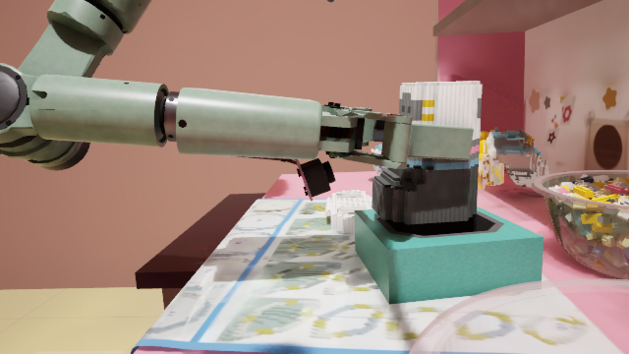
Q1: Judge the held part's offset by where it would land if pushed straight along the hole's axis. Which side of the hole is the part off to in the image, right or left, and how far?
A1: Left, 12.2 mm
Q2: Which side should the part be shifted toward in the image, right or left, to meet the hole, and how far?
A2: Right, 12.2 mm
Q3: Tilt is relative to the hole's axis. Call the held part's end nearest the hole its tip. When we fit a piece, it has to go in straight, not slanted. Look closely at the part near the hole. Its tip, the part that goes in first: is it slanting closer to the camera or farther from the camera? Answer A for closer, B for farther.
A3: B
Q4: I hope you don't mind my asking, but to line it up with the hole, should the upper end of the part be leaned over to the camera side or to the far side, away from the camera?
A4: Far side
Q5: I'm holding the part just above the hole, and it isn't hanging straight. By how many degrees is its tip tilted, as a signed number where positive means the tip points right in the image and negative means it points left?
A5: -2°
